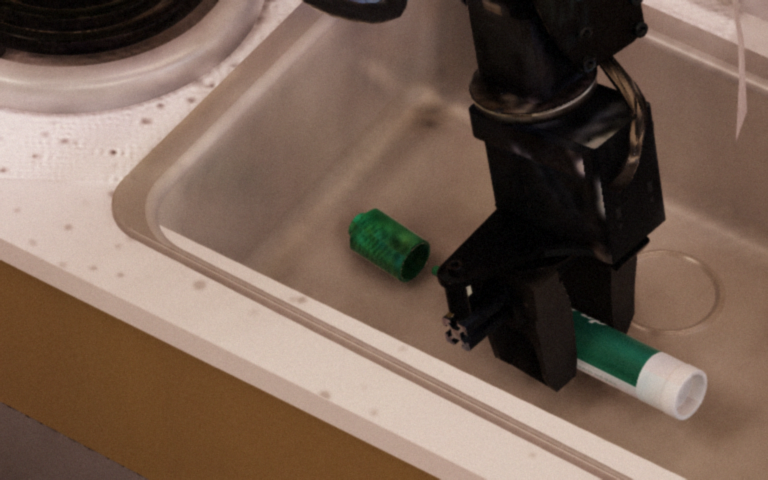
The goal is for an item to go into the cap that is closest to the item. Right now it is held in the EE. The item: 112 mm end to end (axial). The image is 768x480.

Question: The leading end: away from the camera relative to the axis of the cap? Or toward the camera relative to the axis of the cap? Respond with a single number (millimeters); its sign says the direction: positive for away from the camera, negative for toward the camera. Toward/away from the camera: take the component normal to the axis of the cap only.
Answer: 1.3
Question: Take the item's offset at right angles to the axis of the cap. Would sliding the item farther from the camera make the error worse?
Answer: Yes
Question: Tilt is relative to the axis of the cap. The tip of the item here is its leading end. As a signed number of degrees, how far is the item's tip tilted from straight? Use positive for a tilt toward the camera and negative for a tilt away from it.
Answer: -8°
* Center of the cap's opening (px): (415, 262)
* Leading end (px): (433, 269)
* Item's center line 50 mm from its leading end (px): (544, 323)
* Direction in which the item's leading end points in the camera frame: [-0.73, -0.36, 0.58]
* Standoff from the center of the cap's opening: 7.1 mm
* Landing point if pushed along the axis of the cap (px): (418, 259)
